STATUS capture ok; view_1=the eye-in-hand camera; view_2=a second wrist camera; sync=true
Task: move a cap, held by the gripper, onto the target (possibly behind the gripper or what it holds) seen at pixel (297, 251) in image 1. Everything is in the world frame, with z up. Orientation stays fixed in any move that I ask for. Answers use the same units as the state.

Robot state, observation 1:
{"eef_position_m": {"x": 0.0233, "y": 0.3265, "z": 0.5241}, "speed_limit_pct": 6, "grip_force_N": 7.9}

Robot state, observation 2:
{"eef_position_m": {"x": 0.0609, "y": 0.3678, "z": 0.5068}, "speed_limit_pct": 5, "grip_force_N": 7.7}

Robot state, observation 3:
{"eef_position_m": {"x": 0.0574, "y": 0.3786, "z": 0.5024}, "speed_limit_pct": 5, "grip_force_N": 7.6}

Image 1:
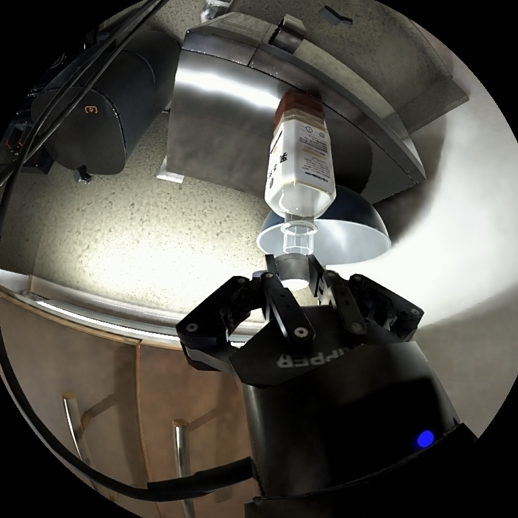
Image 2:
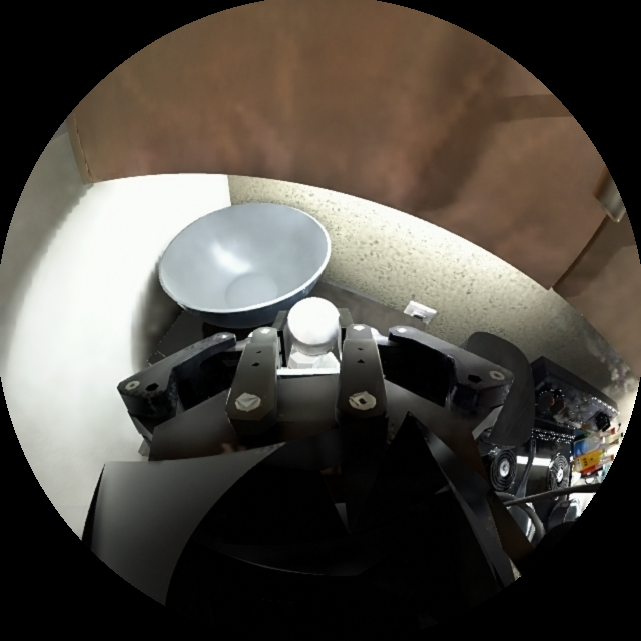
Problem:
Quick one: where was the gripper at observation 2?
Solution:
{"x": 0.0609, "y": 0.3678, "z": 0.5068}
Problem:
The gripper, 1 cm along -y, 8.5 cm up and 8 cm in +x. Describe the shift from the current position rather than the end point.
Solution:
{"x": 0.0800, "y": -0.0100, "z": 0.0850}
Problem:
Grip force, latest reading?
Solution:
7.6 N
